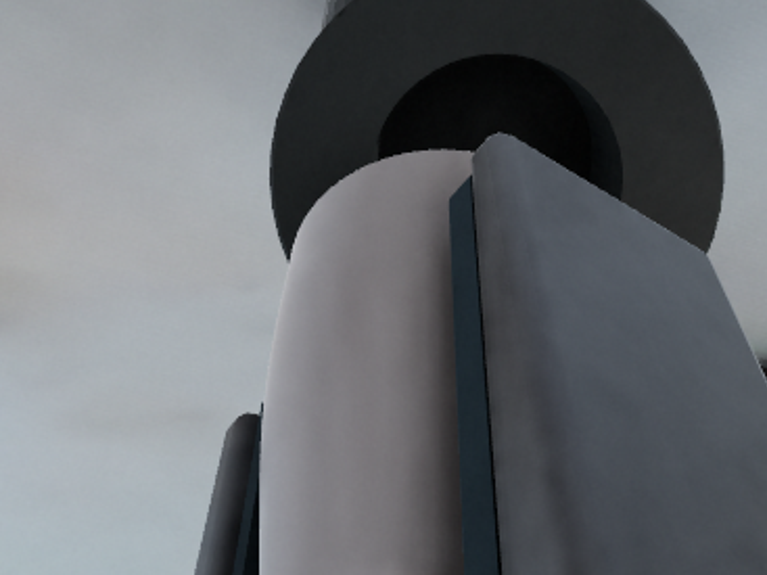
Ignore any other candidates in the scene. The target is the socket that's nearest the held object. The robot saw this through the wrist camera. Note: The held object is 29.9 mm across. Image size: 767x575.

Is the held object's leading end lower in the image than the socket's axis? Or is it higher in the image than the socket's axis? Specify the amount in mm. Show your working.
Leading end at (441, 275), socket at (496, 180)
Gap along the axis ≈ 25.0 mm
Pushed straight in, it lands at (437, 221)
Its miss has a component of 40.7 px toward the bottom of the picture
Scale that way ≈ 8.01 px/mm
Offset = 40.7 / 8.01 = 5.1 mm
Answer: 5.1 mm lower
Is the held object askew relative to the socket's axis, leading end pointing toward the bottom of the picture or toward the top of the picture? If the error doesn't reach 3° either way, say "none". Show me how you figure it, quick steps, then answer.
Leading end at (441, 275)
30 mm back along its center line: (445, 542)
If it were straight, that would be at (449, 393)
The difference has a component of 167.3 px toward the bottom of the picture
At about 13.46 px/mm, that's 167.3 / 13.46 = 12.4 mm
Its rear end leans asin(12.4 / 30) = 24° that way, so its leading end points toward the top of the picture
Answer: Up
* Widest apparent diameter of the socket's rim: 253 px
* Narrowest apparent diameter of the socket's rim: 247 px
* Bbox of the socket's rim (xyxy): [370, 53, 622, 302]
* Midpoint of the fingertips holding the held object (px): (450, 354)
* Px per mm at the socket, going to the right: 8.2
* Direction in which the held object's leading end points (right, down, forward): [0.02, -0.56, 0.83]
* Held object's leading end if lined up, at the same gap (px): (515, 224)
